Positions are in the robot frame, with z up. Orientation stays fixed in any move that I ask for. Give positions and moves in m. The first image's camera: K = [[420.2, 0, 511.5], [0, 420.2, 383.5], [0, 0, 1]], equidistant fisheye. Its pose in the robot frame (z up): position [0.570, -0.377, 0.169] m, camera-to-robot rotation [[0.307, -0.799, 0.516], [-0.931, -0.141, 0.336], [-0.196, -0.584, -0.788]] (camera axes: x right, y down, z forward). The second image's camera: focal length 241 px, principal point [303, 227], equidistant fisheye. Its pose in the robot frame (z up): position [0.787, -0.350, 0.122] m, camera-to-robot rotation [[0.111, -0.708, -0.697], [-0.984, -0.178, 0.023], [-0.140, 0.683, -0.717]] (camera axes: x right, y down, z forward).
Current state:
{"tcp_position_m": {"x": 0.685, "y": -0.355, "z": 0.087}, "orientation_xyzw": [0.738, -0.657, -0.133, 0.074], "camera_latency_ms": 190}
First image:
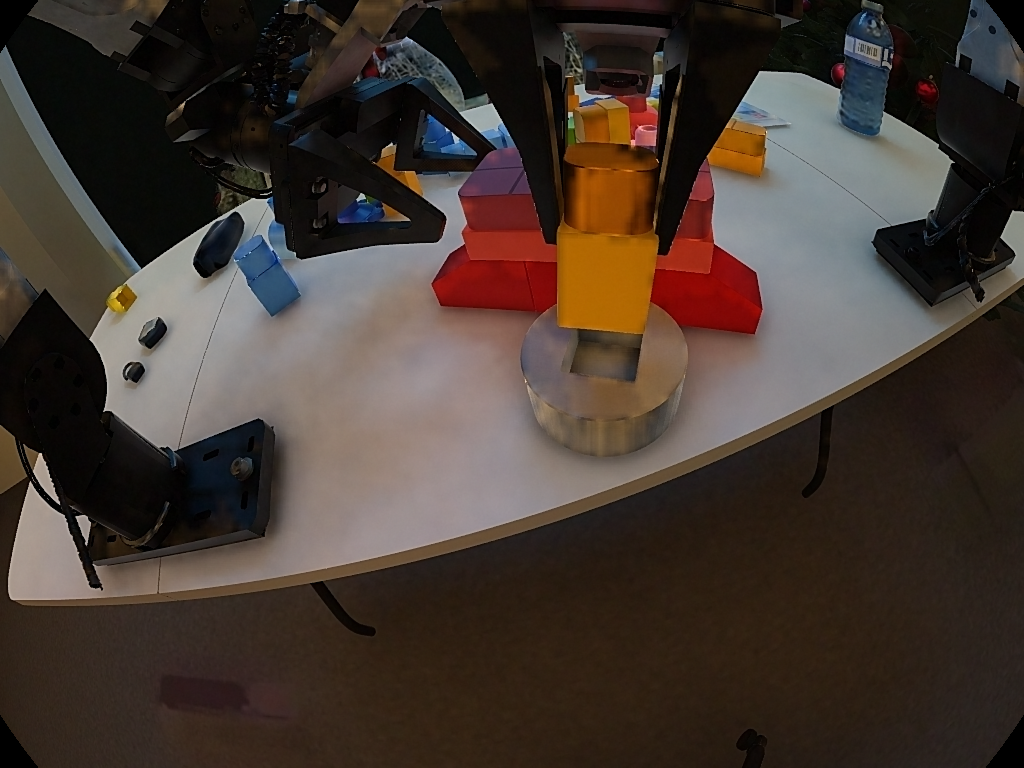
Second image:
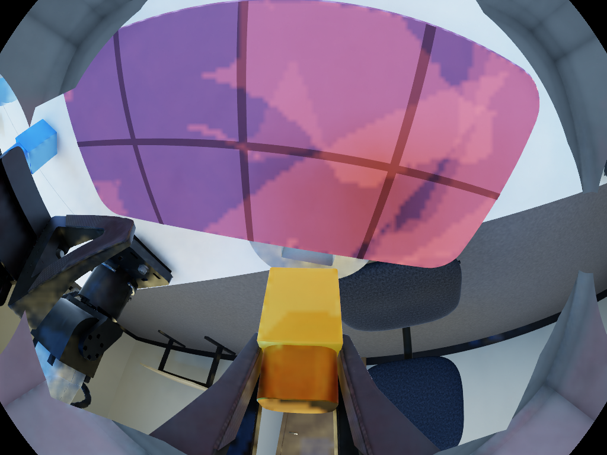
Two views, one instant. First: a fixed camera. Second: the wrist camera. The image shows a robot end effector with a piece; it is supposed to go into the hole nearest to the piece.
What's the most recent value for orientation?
[0.738, -0.657, -0.133, 0.074]
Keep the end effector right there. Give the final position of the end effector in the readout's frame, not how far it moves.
{"x": 0.685, "y": -0.355, "z": 0.087}
